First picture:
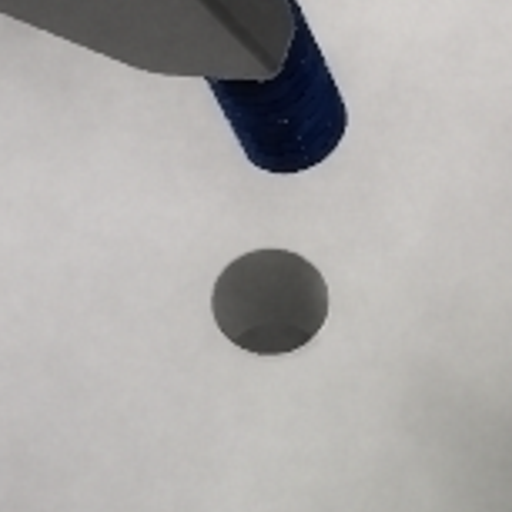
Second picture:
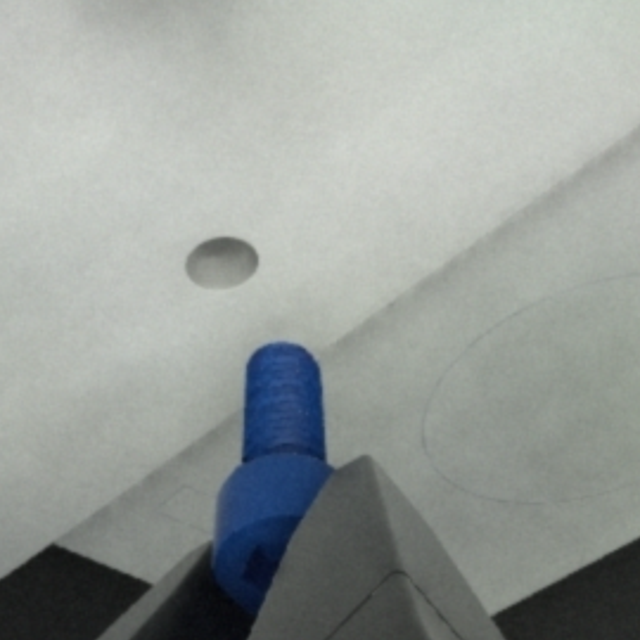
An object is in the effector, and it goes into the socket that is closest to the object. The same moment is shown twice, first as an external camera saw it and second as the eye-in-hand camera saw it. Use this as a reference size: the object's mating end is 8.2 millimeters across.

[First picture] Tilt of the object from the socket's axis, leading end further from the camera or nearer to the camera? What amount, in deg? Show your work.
Leading end at (295, 129)
10 mm back along its center line: (258, 52)
If it were straight, that would be at (292, 62)
The difference has a component of 13.6 px further from the camera
At about 12.3 px/mm, that's 13.6 / 12.3 = 1.1 mm
Its back end leans asin(1.1 / 10) = 6° that way, so its leading end points nearer to the camera
=> nearer, 6°
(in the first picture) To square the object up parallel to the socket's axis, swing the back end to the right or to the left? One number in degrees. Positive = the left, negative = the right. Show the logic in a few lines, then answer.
Leading end at (295, 129)
10 mm back along its center line: (258, 52)
If it were straight, that would be at (292, 62)
The difference has a component of 33.2 px to the left
At about 14.21 px/mm, that's 33.2 / 14.21 = 2.3 mm
Its back end leans asin(2.3 / 10) = 13° that way, so its leading end points to the right
=> -13
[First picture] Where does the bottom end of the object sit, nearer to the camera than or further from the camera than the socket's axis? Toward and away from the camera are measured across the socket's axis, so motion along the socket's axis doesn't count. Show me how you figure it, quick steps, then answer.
The first picture: leading end at (295, 129), socket at (270, 301)
The second picture: leading end at (283, 371), socket at (222, 265)
Let g be the gap along the axis, d the offset away from the first picture's camera, and s the offset to the right in the first picture
s ≈ 2.5 mm
In the first picture it looks 12.5 mm out along the axis: 0.42 g + 0.91 d - 0.01 s = 12.5
In the second picture it looks 12.6 mm out along the axis: 0.69 g - 0.56 d + 0.45 s = 12.6
Solving: g = 20.2 mm, d = 4.4 mm
=> further
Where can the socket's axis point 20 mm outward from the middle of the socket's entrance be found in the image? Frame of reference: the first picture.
(263, 185)
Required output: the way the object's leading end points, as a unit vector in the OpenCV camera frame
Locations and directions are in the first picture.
[0.25, 0.52, 0.81]
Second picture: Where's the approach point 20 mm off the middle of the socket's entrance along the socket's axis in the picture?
(241, 388)
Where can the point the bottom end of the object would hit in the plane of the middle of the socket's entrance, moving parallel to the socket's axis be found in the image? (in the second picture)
(258, 248)
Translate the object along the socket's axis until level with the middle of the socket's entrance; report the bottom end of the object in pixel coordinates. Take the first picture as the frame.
(299, 248)
